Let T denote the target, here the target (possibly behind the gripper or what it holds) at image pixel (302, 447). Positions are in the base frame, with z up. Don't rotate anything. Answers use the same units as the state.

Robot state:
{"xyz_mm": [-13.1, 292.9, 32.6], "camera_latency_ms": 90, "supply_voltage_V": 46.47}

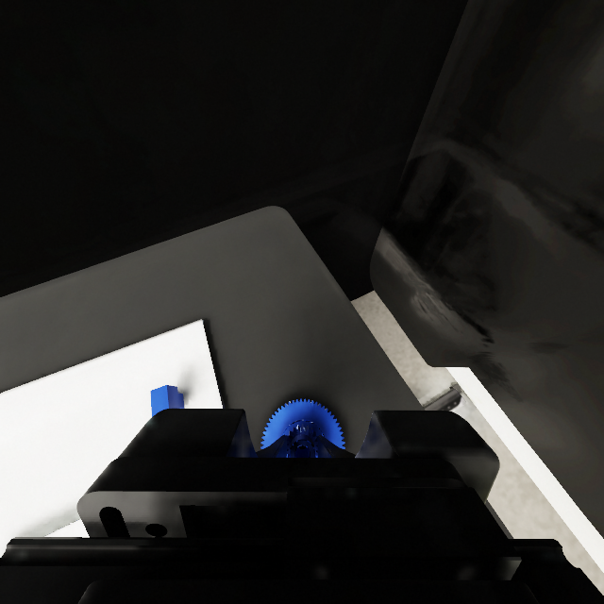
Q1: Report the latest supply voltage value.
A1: 46.47 V

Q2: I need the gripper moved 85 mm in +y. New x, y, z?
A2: [-13.1, 377.9, 32.6]
